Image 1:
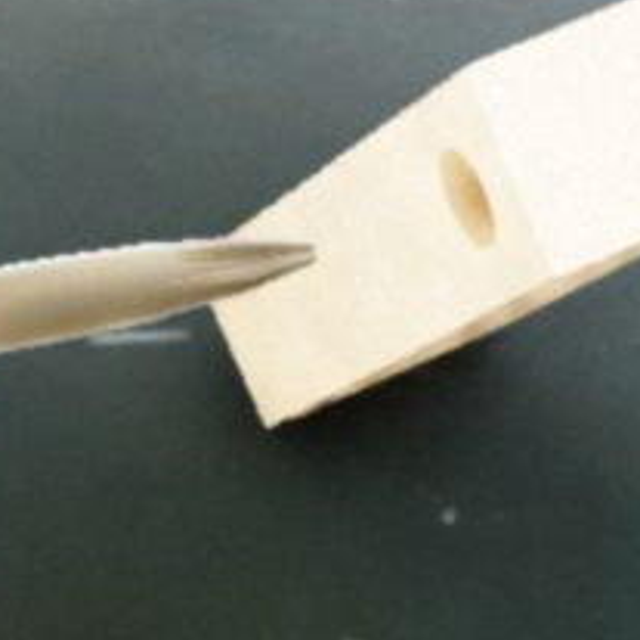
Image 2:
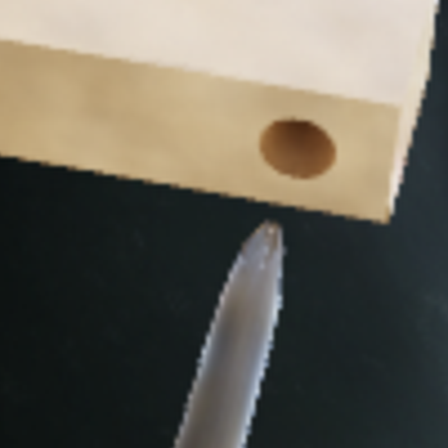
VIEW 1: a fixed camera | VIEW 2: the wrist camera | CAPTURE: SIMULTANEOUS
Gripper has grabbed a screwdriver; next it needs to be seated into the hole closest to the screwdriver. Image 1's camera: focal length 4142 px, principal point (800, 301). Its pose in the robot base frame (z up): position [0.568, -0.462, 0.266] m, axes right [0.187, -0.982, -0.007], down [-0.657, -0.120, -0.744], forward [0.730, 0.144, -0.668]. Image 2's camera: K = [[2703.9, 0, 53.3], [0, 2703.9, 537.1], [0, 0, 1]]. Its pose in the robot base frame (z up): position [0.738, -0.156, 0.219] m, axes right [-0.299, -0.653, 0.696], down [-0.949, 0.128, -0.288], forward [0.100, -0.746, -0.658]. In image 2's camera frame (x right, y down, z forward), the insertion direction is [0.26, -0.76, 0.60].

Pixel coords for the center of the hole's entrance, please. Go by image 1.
(467, 199)

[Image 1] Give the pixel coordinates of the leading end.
(315, 252)

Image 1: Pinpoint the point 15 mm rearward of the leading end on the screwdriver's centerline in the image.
(123, 286)

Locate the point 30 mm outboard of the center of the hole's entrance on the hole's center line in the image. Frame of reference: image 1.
(111, 349)

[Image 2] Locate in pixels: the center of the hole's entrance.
(297, 149)

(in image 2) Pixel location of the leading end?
(271, 226)

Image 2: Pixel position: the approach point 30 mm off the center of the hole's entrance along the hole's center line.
(235, 352)

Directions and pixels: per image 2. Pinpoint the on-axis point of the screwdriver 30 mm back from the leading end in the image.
(223, 396)

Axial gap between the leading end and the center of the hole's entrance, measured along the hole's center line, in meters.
0.013 m

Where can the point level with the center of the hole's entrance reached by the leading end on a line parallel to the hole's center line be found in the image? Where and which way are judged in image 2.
(296, 143)

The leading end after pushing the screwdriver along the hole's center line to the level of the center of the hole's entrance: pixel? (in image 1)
(462, 189)

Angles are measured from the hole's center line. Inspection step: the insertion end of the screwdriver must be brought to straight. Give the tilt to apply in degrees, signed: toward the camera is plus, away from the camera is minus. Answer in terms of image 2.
12°

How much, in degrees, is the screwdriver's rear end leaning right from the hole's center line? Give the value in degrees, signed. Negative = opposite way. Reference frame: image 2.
1

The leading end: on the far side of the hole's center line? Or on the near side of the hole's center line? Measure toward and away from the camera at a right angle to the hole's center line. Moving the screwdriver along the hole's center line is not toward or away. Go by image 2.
near side

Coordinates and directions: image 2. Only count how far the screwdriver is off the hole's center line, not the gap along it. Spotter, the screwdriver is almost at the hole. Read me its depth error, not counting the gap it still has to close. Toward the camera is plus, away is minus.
+1 mm

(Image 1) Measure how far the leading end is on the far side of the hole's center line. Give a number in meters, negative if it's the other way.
0.000
